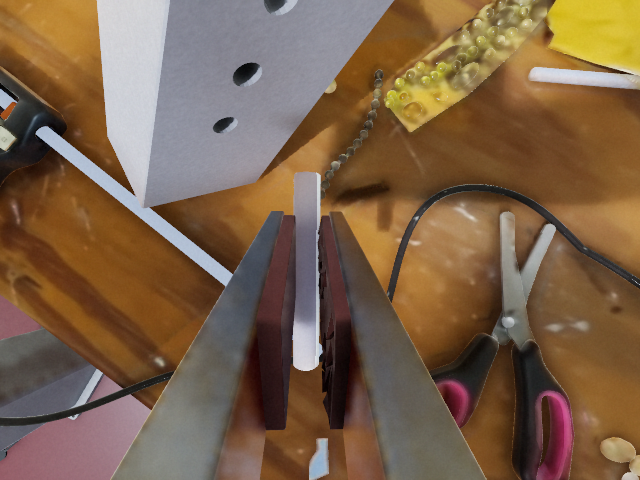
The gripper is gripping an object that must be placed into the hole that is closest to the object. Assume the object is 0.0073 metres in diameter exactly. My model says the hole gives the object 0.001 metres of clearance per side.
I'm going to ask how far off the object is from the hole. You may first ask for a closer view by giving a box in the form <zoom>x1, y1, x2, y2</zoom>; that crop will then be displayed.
<zoom>140, 0, 490, 350</zoom>
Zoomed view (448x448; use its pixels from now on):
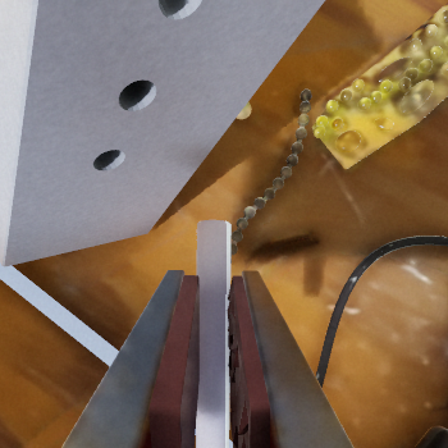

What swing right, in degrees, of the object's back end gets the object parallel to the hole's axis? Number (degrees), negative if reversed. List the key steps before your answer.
Leading end at (213, 222)
30 mm back along its center line: (213, 362)
If it were straight, that would be at (278, 349)
The difference has a component of 65.0 px left
At about 4.69 px/mm, that's 65.0 / 4.69 = 13.9 mm
Its back end leans asin(13.9 / 30) = 28° that way, so its leading end points right
=> 28

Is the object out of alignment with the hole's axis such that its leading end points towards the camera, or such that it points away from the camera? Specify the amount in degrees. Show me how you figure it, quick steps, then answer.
If it were straight, the object would be seen about 74° from end-on
It's seen about 80° from end-on
Its back end leans 80 - 74 = 6° away from the camera, so its leading end points towards the camera
=> Towards, 6°

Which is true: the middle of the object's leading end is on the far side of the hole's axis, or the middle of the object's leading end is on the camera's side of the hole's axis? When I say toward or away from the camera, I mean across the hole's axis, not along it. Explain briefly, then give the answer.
Leading end at (213, 222), hole at (137, 96)
Gap along the axis ≈ 35.1 mm
Pushed straight in, it lands at (141, 80)
Its miss has a component of 12.5 px towards the camera
Scale that way ≈ 3.14 px/mm
Offset = 12.5 / 3.14 = 4.0 mm
=> Camera's side

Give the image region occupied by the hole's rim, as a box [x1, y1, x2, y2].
[118, 79, 156, 110]

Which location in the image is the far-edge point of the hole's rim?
(144, 107)

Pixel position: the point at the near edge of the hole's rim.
(130, 83)

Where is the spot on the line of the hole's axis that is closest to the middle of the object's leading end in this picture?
(206, 231)
